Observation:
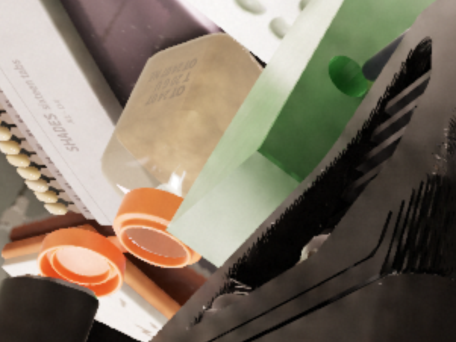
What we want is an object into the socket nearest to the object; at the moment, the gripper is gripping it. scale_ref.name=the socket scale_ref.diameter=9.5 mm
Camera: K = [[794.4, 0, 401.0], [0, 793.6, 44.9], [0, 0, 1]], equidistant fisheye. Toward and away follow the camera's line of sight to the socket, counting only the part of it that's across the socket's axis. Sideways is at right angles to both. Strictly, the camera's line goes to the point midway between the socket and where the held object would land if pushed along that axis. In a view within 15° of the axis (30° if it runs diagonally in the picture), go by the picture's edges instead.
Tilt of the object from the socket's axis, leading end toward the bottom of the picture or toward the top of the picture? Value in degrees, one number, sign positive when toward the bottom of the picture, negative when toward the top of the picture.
-4
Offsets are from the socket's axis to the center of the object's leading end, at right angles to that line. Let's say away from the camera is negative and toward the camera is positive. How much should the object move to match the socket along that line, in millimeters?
+4.6 mm
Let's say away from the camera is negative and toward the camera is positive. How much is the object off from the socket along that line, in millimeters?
-4.6 mm
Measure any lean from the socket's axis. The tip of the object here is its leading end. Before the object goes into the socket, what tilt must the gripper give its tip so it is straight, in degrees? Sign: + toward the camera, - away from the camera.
+8°
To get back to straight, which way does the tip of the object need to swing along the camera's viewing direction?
Toward the camera
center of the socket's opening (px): (348, 75)
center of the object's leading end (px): (368, 73)
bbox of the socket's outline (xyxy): [328, 55, 367, 96]
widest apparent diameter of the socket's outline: 47 px
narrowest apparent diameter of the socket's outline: 31 px
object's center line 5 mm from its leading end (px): (382, 64)
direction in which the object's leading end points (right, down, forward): [-0.58, 0.39, 0.72]
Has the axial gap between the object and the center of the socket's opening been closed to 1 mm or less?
yes
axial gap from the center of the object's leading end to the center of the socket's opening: 0.6 mm
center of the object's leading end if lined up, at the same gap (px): (349, 74)
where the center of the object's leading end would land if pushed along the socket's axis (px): (366, 74)
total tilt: 9°
